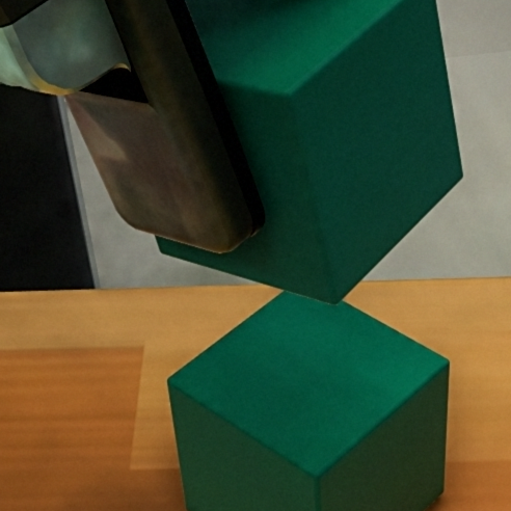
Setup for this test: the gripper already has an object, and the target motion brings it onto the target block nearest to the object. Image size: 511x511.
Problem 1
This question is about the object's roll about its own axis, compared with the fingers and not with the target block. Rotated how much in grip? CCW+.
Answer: +5°
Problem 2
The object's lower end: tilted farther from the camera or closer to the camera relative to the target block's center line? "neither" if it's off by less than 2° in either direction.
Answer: closer
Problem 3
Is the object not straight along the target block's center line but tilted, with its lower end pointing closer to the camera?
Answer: yes
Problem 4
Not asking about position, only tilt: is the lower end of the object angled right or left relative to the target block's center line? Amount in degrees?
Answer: right, 9°
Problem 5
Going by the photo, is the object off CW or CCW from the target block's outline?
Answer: It's off 6° CCW.
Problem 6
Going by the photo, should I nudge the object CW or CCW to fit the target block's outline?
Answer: Nudge it 6° CW.
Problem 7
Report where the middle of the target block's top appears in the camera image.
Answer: (307, 368)
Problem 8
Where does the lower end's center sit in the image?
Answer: (312, 216)
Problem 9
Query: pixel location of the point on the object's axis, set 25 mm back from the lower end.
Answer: (270, 45)
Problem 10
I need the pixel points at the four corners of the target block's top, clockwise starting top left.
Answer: (163, 376), (301, 274), (452, 360), (314, 477)
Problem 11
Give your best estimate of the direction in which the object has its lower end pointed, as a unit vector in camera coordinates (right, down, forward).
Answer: [0.20, 0.75, 0.63]
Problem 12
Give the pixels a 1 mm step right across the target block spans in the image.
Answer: 7.0
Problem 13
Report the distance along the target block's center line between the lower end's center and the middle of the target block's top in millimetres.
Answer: 27 mm
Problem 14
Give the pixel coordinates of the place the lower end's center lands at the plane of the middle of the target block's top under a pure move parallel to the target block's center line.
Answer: (318, 365)
